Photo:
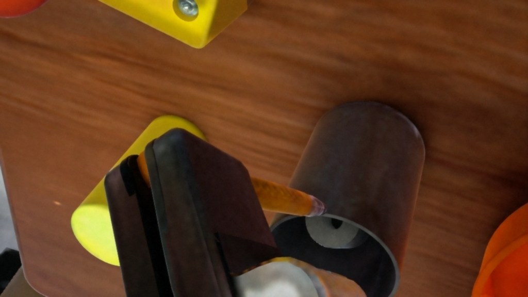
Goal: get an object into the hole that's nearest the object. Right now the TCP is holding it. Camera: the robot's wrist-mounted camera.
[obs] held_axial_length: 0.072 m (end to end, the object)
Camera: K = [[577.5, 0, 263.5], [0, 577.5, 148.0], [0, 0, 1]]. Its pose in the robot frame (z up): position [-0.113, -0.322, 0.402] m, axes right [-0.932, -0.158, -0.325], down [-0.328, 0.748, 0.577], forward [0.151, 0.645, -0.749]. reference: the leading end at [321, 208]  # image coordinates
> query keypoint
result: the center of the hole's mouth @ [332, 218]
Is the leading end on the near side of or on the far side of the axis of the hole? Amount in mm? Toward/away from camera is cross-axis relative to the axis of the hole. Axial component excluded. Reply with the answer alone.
6.0 mm to the near side
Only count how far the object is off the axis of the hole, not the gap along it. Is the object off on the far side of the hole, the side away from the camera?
No
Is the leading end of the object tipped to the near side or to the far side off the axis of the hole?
near side
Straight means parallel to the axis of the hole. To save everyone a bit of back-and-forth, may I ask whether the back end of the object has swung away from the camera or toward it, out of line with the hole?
Away
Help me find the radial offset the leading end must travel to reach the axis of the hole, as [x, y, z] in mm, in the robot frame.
[5.3, 3.4, 1.0]
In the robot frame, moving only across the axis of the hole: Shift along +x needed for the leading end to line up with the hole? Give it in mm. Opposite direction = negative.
5.3
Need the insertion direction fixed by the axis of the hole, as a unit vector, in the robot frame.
[-0.28, 0.64, -0.71]
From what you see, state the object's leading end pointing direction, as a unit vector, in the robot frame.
[-0.36, 0.62, -0.70]
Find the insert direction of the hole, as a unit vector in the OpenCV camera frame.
[0.39, 0.16, 0.91]
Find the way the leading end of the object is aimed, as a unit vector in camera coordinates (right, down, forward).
[0.47, 0.18, 0.87]
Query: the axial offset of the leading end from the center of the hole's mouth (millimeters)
32.3
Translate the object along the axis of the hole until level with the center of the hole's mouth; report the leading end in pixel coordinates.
[351, 215]
